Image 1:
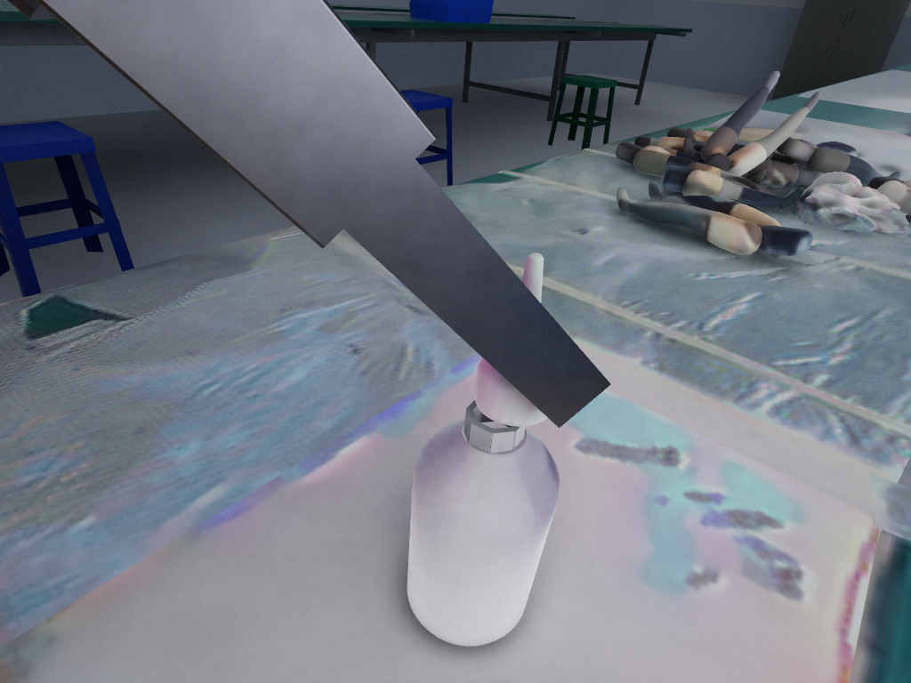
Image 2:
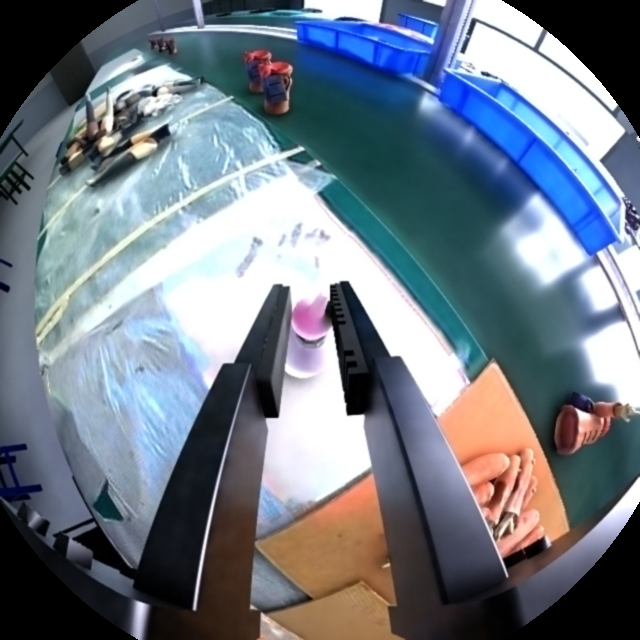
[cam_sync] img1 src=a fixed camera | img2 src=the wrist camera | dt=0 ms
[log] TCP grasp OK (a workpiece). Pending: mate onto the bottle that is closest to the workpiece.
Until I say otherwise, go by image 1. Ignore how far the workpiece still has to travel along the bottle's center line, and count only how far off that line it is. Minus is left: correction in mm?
-3.3 mm

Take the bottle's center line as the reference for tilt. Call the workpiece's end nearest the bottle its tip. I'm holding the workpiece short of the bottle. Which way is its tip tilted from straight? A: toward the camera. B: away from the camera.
B

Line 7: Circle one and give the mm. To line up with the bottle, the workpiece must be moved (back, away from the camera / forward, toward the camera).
Forward, toward the camera, 1.6 mm

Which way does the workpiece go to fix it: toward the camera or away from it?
Toward the camera, 1.6 mm.

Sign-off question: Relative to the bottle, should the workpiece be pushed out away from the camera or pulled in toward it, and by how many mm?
In toward the camera, 1.6 mm
